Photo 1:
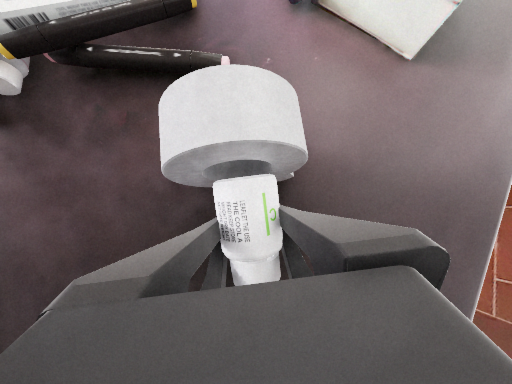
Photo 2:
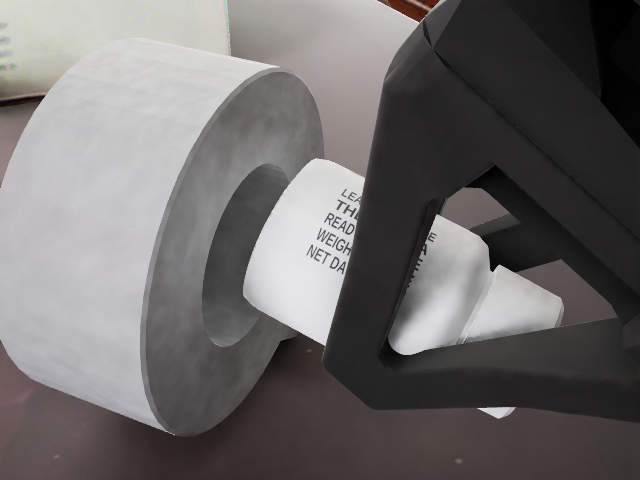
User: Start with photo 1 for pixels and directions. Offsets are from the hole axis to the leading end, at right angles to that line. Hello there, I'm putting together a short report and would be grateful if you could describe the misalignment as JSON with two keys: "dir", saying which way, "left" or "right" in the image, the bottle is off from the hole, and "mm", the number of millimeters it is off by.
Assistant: {"dir": "right", "mm": 2.8}
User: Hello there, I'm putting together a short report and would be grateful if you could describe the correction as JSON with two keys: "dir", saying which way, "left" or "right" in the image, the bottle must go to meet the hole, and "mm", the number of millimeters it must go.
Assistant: {"dir": "left", "mm": 2.8}
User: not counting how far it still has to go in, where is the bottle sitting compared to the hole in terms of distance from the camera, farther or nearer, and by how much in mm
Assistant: nearer, 6.9 mm
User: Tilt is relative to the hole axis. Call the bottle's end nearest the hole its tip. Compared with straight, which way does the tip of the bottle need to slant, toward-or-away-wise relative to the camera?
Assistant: Away from the camera
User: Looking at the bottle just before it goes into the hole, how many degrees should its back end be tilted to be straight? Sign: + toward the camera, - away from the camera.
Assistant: +15.2°
